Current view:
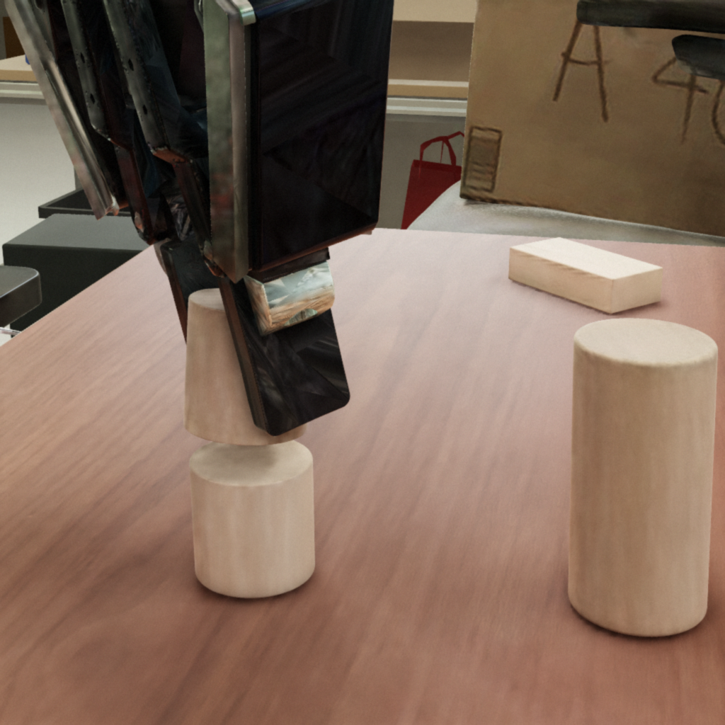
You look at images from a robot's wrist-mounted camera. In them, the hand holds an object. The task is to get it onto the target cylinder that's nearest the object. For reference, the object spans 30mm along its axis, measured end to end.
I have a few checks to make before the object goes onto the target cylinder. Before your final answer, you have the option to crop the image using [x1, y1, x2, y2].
[140, 300, 390, 550]
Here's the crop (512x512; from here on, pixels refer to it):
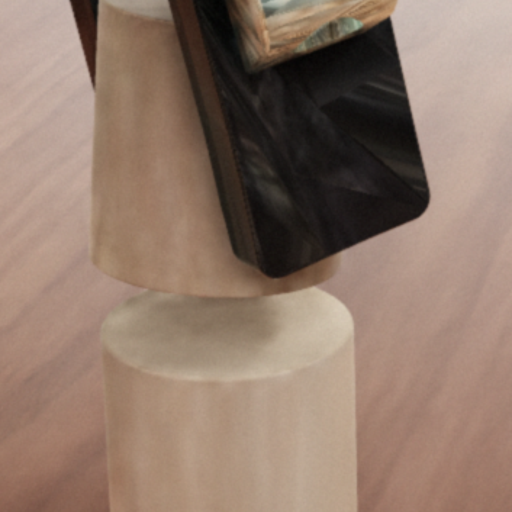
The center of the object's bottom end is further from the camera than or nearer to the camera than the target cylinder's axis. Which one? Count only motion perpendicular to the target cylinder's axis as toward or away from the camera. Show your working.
Bottom at x=215, y=257, target cylinder at x=227, y=323
Gap along the axis ≈ 8.6 mm
Pushed straight on, it lands at x=217, y=327
Its miss has a component of 4.1 px nearer to the camera
Scale that way ≈ 3.62 px/mm
Offset = 4.1 / 3.62 = 1.1 mm
Final answer: Nearer
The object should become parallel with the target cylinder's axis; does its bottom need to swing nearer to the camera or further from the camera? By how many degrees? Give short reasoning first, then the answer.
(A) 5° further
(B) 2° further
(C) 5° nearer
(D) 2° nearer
If it were straight, the object would be seen about 67° from end-on
It's seen about 72° from end-on
Its back end leans 72 - 67 = 5° further from the camera, so its bottom points nearer to the camera
Final answer: A
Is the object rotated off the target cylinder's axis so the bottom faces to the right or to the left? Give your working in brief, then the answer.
Bottom at x=215, y=257
10 mm back along its center line: x=219, y=172
If it were straight, that would be at x=212, y=175
The difference has a component of 6.4 px to the right
At about 9.02 px/mm, that's 6.4 / 9.02 = 0.7 mm
Its back end leans asin(0.7 / 10) = 4° that way, so its bottom points to the left
Final answer: Left
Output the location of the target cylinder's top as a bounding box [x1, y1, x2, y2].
[101, 273, 353, 378]
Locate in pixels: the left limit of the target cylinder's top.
x=98, y=328
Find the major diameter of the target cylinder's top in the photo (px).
252 px
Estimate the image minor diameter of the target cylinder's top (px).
104 px
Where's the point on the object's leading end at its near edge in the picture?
x=217, y=298
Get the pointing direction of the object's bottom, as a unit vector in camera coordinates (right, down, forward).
[-0.06, 0.97, 0.25]
